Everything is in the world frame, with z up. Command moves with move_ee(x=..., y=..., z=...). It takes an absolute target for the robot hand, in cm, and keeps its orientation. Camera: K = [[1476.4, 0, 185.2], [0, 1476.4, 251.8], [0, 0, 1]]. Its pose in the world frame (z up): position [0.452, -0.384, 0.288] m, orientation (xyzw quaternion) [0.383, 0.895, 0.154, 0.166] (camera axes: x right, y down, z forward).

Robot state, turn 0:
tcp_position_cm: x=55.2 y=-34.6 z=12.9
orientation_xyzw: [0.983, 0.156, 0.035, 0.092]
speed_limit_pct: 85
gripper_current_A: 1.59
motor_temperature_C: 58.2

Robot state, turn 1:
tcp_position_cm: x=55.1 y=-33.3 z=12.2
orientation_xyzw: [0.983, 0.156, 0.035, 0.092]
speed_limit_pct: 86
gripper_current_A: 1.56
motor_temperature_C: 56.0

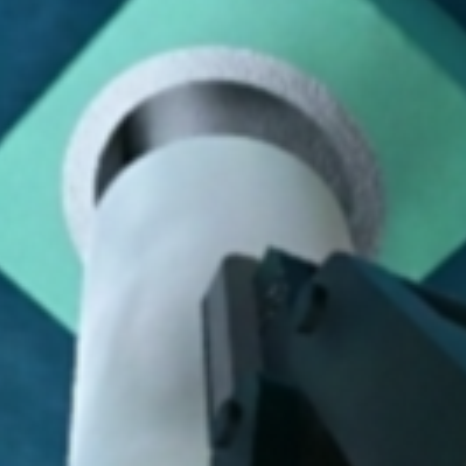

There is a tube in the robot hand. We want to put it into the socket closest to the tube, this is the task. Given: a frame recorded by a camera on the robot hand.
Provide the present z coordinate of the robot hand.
12.2 cm
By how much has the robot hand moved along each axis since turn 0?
x=-0.1 y=1.3 z=-0.7
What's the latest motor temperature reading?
56.0 C
